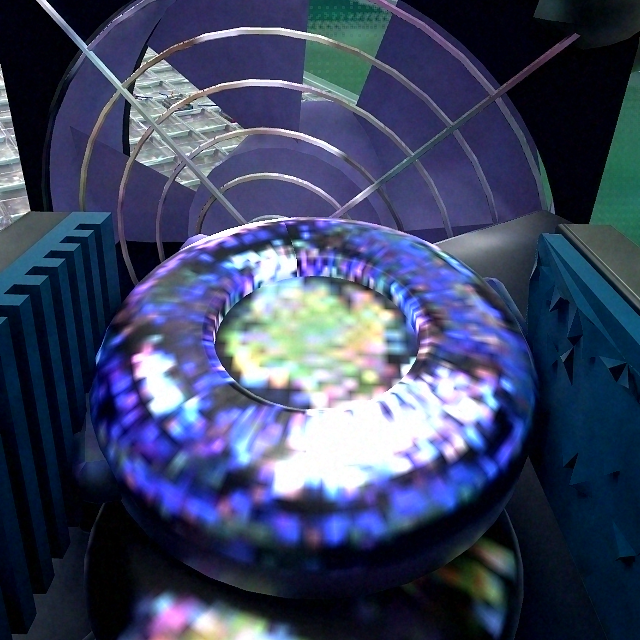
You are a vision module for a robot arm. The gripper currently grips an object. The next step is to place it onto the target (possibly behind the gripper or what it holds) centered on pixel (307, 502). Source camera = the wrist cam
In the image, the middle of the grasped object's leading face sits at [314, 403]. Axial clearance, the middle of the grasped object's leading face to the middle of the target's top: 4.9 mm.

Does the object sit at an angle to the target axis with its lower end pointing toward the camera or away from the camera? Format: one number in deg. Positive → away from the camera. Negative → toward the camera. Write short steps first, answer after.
Lower end at [314, 403]
10 mm back along its center line: [316, 339]
If it were straight, that would be at [318, 327]
The difference has a component of 10.5 px toward the camera
At about 5.7 px/mm, that's 10.5 / 5.7 = 1.8 mm
Its top leans asin(1.8 / 10) = 10° that way, so its lower end points away from the camera
Final answer: 10
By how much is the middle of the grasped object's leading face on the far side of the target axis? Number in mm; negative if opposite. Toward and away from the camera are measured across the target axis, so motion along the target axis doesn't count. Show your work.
Lower end at [314, 403], target at [307, 502]
Gap along the axis ≈ 4.9 mm
Pushed straight on, it lands at [313, 436]
Its miss has a component of 66.0 px away from the camera
Scale that way ≈ 6.8 px/mm
Offset = 66.0 / 6.8 = 9.7 mm
Final answer: 9.7
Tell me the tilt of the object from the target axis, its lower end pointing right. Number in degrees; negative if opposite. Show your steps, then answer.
Lower end at [314, 403]
10 mm back along its center line: [316, 339]
If it were straight, that would be at [318, 327]
The difference has a component of 1.2 px left
At about 9.98 px/mm, that's 1.2 / 9.98 = 0.1 mm
Its top leans asin(0.1 / 10) = 1° that way, so its lower end points right
Final answer: 1
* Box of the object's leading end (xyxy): [103, 269, 524, 606]
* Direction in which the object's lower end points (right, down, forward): [-0.02, 0.71, 0.70]
